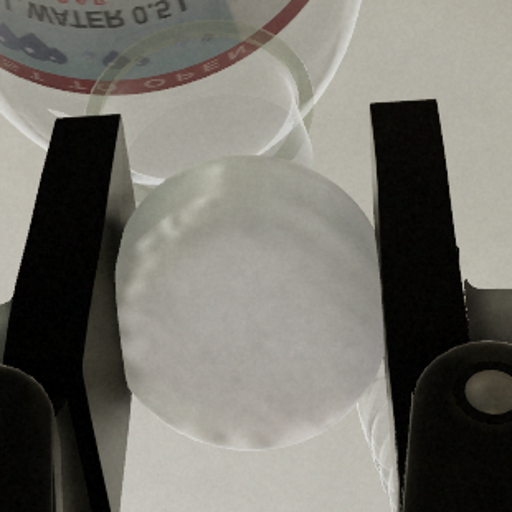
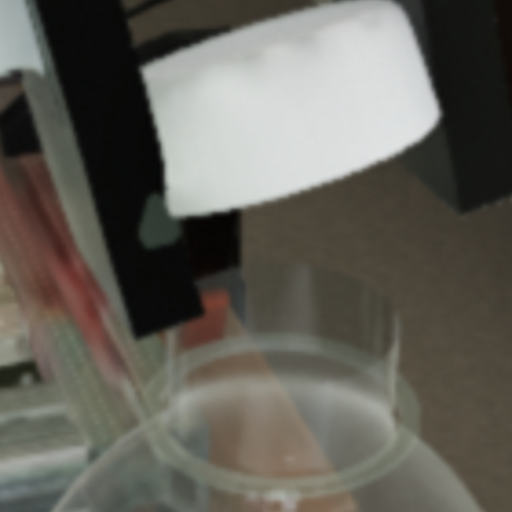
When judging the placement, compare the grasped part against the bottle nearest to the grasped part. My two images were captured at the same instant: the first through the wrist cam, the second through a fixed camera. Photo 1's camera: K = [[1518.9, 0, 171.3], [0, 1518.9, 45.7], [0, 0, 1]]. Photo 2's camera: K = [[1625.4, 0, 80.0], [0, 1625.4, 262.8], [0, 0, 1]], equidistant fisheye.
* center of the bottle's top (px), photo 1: [216, 174]
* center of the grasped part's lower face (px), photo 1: [249, 281]
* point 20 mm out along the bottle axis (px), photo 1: [254, 297]
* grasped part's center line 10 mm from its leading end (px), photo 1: [246, 324]
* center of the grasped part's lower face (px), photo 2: [291, 161]
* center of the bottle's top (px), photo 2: [283, 320]
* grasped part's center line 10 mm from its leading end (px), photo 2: [258, 57]
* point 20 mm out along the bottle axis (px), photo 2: [289, 131]
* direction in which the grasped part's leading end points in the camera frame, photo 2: [0.32, 0.93, 0.20]
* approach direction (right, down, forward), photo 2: [0.03, 0.87, 0.49]
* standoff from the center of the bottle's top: 17.1 mm
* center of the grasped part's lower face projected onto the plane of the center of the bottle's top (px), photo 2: [286, 322]
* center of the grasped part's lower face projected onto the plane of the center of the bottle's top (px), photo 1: [217, 176]
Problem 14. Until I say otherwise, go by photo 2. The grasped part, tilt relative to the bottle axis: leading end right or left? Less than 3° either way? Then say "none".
right
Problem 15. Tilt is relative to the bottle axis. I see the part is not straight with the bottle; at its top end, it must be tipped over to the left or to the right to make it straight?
It must be tipped to the right.
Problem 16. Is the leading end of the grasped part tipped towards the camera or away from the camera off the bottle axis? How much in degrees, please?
14.9° towards
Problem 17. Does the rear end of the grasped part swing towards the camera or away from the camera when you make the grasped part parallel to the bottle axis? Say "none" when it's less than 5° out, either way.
towards
